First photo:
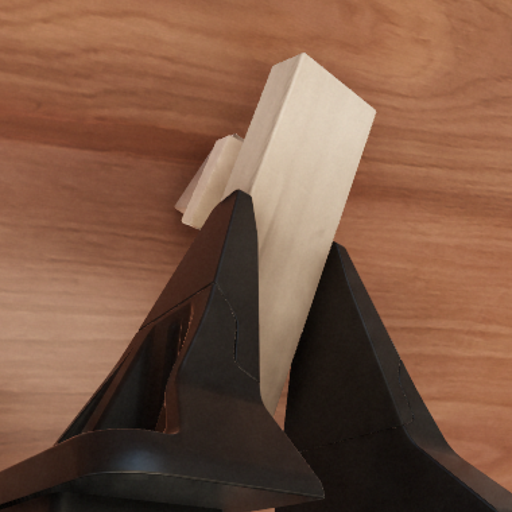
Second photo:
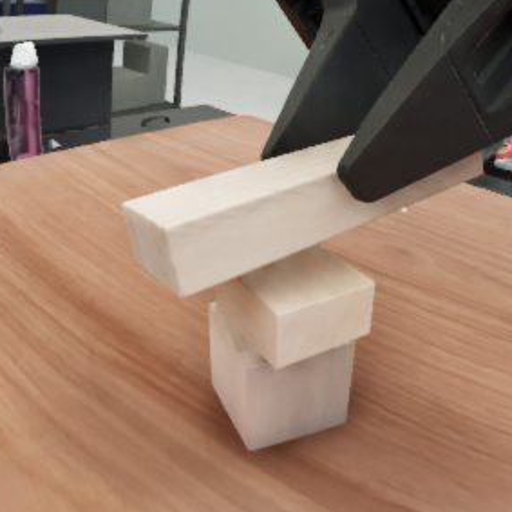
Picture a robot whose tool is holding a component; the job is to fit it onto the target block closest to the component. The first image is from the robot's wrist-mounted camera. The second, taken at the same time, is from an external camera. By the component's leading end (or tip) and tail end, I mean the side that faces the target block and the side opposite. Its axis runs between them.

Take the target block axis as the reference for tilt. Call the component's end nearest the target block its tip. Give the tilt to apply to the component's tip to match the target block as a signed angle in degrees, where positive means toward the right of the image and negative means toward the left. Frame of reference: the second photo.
-15°

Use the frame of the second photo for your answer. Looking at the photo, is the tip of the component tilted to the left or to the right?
To the right.

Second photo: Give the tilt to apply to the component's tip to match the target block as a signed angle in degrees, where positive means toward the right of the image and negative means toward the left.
-15°

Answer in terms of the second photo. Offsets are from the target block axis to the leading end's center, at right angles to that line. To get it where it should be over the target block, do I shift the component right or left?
left

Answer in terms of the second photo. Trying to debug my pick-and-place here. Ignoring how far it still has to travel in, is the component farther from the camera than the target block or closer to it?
Farther

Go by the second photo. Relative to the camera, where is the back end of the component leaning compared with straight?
Away from the camera

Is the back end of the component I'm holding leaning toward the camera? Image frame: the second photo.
No.
